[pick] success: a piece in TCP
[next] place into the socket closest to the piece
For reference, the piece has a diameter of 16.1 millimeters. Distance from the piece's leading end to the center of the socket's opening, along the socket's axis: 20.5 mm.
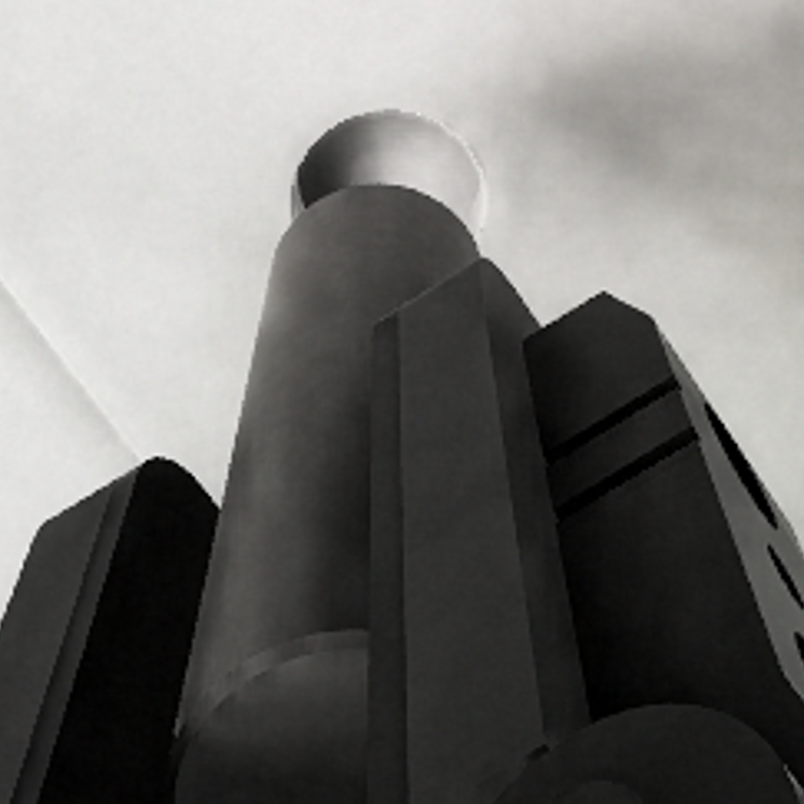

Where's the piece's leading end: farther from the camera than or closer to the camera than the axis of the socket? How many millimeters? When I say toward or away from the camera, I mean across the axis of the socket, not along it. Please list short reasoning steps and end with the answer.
Leading end at (377, 280), socket at (389, 203)
Gap along the axis ≈ 20.5 mm
Pushed straight in, it lands at (380, 179)
Its miss has a component of 24.4 px closer to the camera
Scale that way ≈ 10.58 px/mm
Offset = 24.4 / 10.58 = 2.3 mm
=> 2.3 mm closer

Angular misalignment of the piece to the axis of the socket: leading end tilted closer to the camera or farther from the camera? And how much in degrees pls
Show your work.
Leading end at (377, 280)
30 mm back along its center line: (365, 526)
If it were straight, that would be at (370, 519)
The difference has a component of 7.1 px farther from the camera
At about 16.14 px/mm, that's 7.1 / 16.14 = 0.4 mm
Its rear end leans asin(0.4 / 30) = 1° that way, so its leading end points closer to the camera
=> 1 degree closer

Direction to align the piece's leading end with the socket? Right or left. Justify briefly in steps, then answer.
Leading end at (377, 280), socket at (389, 203)
Gap along the axis ≈ 20.5 mm
Pushed straight in, it lands at (380, 179)
Its miss has a component of 9.2 px left
Scale that way ≈ 11.25 px/mm
Offset = 9.2 / 11.25 = 0.8 mm
=> Right

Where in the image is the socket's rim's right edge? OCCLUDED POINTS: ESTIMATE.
(485, 203)

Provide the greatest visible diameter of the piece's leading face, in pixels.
214

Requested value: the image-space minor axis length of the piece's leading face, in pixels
195

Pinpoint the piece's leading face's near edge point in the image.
(379, 180)

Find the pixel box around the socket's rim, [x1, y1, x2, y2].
[292, 112, 484, 292]

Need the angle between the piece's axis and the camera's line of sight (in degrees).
26

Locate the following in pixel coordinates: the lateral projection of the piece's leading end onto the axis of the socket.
(387, 309)

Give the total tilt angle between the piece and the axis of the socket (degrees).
1
